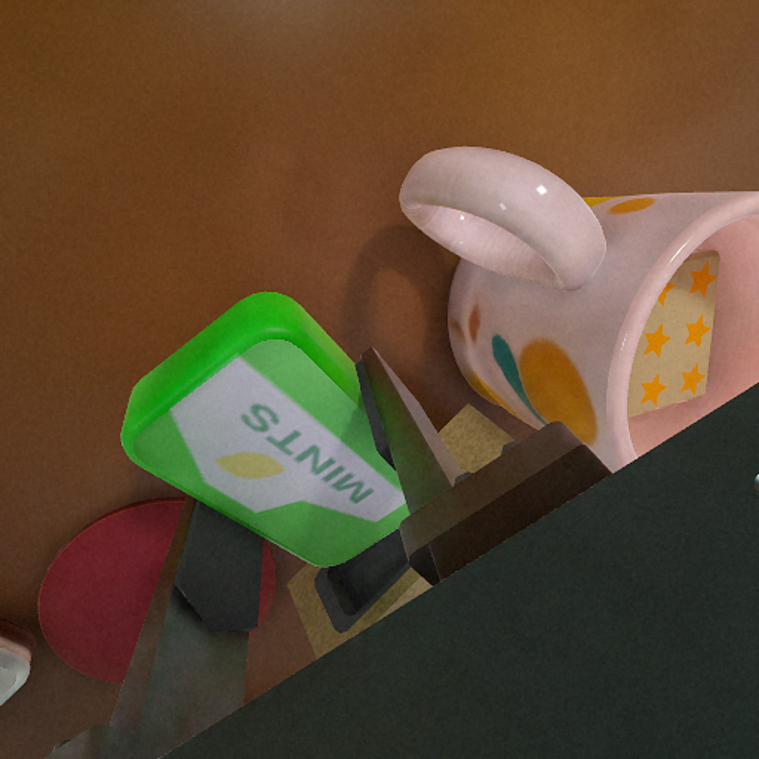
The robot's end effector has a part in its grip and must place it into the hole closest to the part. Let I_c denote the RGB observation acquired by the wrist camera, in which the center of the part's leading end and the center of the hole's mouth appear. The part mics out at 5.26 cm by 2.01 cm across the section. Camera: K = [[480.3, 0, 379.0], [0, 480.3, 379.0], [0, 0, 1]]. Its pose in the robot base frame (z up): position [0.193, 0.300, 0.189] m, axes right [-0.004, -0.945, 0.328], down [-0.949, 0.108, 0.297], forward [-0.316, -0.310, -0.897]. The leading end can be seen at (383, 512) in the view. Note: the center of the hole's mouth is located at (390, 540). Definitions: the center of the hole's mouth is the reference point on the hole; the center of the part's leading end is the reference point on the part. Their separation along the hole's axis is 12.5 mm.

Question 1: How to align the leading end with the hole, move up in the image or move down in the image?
down
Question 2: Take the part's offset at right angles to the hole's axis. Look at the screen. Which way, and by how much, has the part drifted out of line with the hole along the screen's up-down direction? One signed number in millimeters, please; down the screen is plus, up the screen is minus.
-6.3 mm
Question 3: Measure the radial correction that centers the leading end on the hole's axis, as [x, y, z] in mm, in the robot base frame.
[-4.3, 4.7, 0.8]
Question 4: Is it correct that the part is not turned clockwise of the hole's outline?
No
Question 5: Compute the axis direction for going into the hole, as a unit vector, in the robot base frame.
[-0.74, -0.64, -0.23]
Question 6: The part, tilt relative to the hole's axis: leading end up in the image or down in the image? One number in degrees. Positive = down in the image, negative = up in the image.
1
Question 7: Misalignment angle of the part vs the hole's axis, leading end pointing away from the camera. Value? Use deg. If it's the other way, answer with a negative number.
-2
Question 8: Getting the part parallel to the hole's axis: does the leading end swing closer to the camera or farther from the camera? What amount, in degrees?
farther, 2°
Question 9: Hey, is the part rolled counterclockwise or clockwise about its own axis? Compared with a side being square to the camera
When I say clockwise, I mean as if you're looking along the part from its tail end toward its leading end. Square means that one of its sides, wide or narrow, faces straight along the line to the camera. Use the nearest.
clockwise
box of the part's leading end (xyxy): [329, 458, 445, 569]
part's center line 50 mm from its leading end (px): (287, 435)
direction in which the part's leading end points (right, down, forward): [0.54, 0.59, 0.60]
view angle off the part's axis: 42°
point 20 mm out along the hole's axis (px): (359, 518)
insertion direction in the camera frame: [0.53, 0.56, 0.63]
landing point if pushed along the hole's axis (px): (402, 526)
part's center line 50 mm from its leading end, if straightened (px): (287, 441)
